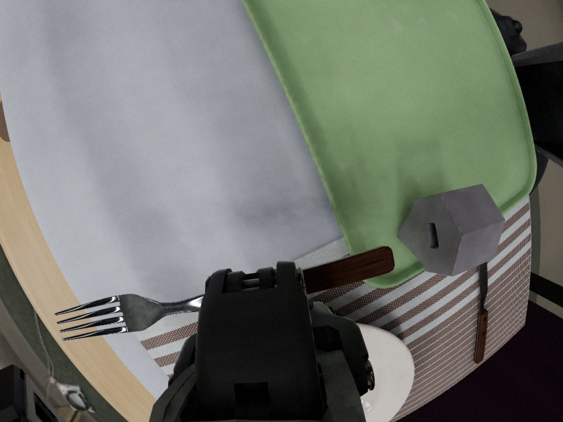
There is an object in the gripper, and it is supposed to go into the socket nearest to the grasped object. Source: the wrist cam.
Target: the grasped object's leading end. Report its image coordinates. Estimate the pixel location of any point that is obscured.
[391, 257]

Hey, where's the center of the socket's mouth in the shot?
[432, 235]

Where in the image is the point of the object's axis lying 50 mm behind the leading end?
[310, 279]

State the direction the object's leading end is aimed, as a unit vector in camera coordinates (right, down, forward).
[0.97, -0.21, 0.10]

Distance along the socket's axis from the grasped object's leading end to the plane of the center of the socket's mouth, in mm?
37.8 mm

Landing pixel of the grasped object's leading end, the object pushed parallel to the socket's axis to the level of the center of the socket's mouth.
[439, 242]

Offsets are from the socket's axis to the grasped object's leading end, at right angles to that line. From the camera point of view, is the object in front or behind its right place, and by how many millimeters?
In front, 5.8 mm

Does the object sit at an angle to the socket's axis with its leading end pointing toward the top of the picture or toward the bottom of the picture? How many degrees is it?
Up, 1.2°

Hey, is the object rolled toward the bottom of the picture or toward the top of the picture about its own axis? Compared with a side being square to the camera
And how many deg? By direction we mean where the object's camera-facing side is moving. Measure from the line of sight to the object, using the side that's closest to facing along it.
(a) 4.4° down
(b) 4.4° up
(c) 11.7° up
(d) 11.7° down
d

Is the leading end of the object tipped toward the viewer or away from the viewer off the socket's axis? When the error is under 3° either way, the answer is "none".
none

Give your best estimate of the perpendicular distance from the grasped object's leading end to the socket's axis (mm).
8.0 mm
